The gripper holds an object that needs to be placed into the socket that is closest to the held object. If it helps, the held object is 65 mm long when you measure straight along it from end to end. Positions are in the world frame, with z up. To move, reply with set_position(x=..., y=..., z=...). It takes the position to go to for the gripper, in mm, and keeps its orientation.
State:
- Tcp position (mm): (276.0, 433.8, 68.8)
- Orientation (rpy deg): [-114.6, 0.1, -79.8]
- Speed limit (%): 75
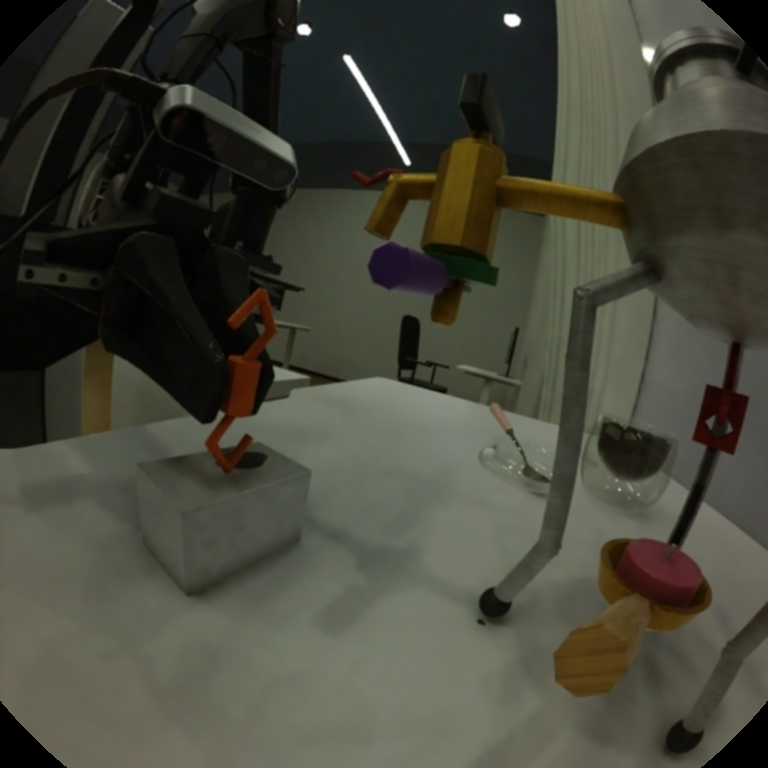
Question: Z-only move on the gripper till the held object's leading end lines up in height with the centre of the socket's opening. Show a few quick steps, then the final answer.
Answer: Now at (276.0, 433.8, 68.8)
Move by (0.0, 0.0, -2.4)
x: 276.0 + 0.0 = 276.0
y: 433.8 + 0.0 = 433.8
z: 68.8 - 2.4 = 66.4
Answer: set_position(x=276.0, y=433.8, z=66.4)
